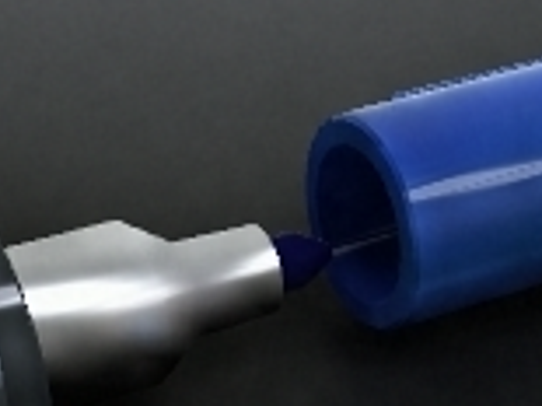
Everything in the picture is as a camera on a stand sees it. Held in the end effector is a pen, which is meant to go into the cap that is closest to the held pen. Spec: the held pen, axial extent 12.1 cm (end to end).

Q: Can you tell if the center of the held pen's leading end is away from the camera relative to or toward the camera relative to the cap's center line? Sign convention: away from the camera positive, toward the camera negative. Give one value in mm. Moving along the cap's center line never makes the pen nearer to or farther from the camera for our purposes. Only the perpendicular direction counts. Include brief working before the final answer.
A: Leading end at (331, 250), cap at (356, 225)
Gap along the axis ≈ 2.0 mm
Pushed straight in, it lands at (352, 244)
Its miss has a component of 8.6 px away from the camera
Scale that way ≈ 5.67 px/mm
Offset = 8.6 / 5.67 = 1.5 mm
=> 1.5
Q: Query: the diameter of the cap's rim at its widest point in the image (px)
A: 165 px
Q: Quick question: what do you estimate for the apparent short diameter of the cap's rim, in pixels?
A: 76 px
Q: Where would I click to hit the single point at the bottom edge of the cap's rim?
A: (377, 305)
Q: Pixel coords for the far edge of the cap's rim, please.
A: (322, 236)
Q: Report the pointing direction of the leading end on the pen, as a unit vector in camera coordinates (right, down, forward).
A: [0.90, -0.29, 0.32]
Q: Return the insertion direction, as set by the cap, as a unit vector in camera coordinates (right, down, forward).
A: [0.90, -0.30, 0.32]
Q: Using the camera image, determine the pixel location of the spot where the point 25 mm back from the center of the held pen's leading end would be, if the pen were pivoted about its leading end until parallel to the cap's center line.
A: (41, 333)
